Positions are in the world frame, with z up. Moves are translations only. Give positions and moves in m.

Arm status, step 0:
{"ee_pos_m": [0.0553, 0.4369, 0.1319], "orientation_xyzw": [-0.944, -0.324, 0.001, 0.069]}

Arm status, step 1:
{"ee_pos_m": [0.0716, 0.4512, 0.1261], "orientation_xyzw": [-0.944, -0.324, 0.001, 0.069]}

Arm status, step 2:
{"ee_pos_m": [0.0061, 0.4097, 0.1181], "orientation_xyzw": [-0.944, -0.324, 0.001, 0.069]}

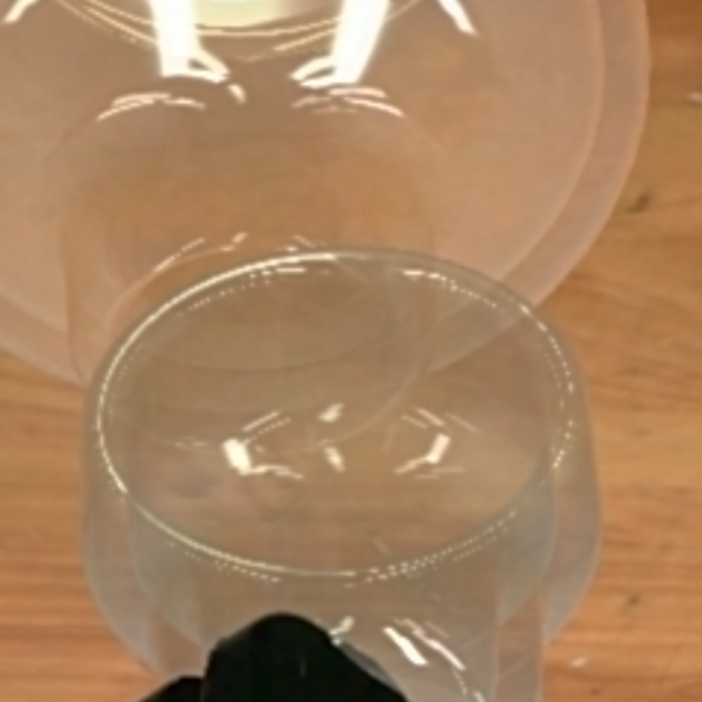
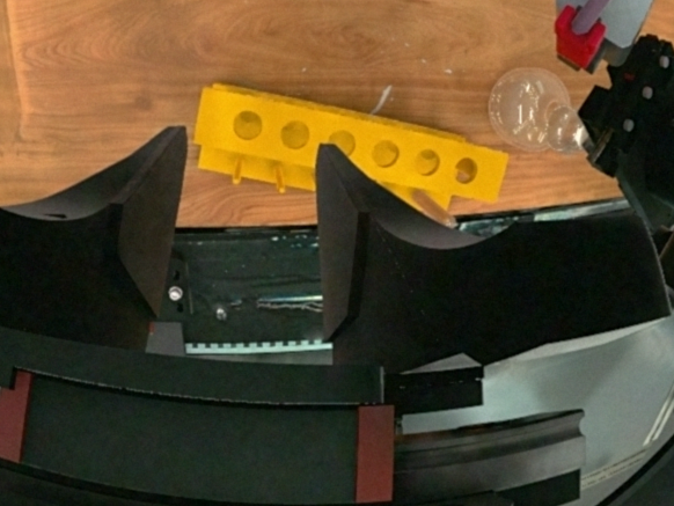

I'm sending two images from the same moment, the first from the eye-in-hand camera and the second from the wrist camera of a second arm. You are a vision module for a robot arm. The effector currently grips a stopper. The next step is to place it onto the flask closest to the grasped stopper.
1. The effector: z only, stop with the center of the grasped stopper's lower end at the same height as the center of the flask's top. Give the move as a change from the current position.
[0.0000, 0.0000, -0.0145]
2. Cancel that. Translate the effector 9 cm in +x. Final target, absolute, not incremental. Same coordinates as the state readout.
[0.0961, 0.4097, 0.1181]
